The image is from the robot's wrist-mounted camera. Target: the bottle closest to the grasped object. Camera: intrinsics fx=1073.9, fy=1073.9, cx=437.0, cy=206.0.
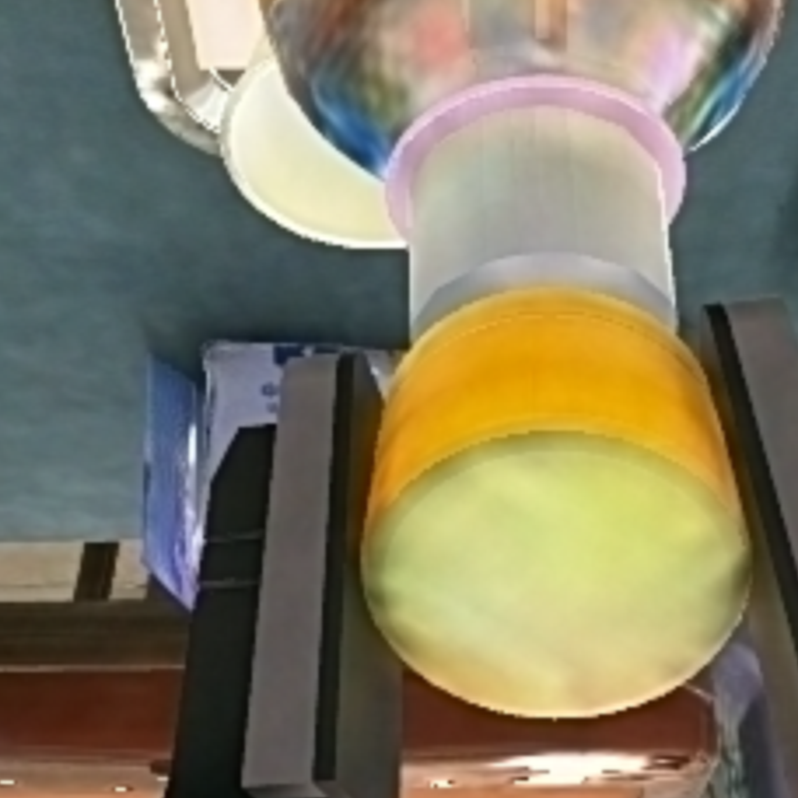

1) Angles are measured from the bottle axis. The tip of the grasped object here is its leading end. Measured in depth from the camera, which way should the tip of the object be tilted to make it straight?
Toward the camera
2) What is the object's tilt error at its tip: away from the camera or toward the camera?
The tip is off by 23° away from the camera.
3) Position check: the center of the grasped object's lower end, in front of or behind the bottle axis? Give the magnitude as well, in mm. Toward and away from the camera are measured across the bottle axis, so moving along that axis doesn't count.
2.1 mm behind
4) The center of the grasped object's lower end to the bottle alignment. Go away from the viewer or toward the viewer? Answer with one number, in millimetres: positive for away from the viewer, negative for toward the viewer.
-2.1
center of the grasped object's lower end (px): [547, 429]
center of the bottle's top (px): [543, 336]
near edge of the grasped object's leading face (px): [535, 285]
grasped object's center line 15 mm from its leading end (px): [554, 537]
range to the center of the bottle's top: 11.0 cm
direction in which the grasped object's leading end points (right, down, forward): [0.05, -0.43, 0.90]
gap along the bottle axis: 9.4 mm
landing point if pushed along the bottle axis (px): [540, 348]
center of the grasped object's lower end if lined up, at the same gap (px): [549, 417]
